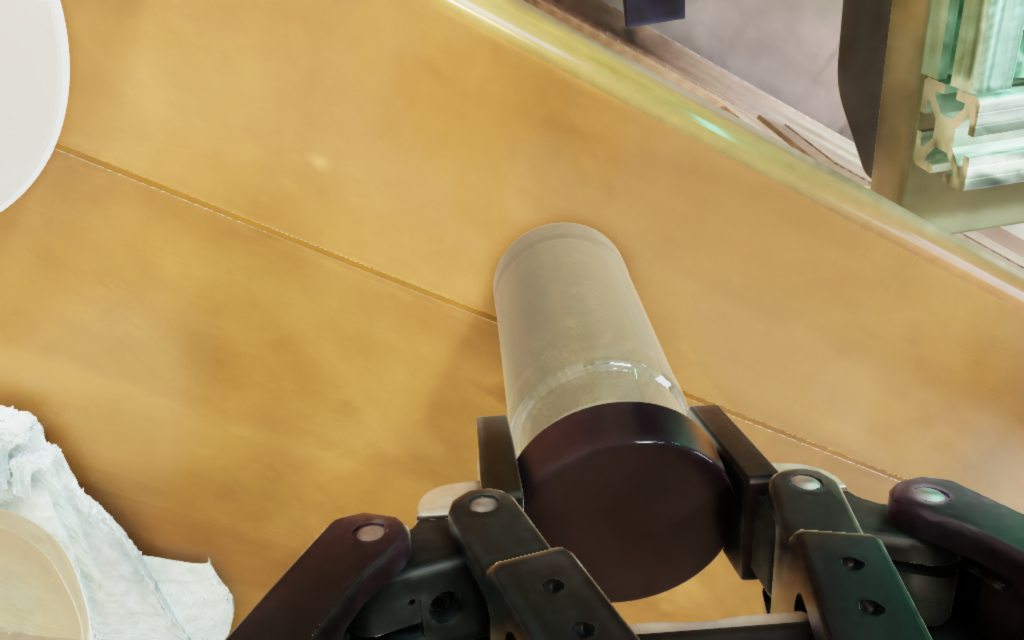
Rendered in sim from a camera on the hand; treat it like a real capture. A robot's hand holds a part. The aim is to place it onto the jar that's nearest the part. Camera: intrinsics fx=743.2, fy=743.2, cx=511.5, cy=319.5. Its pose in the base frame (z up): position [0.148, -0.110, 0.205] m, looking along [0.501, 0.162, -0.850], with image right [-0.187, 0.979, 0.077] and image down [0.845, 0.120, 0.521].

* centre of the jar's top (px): (610, 470)
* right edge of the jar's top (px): (697, 447)
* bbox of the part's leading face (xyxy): [507, 400, 718, 558]
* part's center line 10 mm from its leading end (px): (623, 521)
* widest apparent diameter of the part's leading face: 214 px
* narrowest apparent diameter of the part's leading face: 155 px
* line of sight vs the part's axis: 45 deg
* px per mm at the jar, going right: 4.6
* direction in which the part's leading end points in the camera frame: [-0.08, -0.52, 0.85]
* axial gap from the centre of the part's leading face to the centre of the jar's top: 7.3 mm
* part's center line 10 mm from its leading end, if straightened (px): (623, 522)
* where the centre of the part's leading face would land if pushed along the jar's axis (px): (606, 461)
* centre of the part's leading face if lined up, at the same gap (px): (616, 494)

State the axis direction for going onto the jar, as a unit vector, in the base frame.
[0.00, 0.00, -1.00]

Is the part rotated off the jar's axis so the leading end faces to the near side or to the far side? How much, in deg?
0 deg

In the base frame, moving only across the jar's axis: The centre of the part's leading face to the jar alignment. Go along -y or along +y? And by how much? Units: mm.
1.3 mm +y

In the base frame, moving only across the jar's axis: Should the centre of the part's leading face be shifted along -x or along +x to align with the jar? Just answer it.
+x

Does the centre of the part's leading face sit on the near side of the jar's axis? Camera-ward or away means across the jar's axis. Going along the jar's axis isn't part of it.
yes

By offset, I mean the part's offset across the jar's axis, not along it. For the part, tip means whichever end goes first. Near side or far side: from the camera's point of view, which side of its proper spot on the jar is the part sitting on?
Near side

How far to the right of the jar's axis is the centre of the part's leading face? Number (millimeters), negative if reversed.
-0.2

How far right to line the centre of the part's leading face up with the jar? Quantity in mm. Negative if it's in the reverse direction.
0.2
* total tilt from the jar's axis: 0 deg
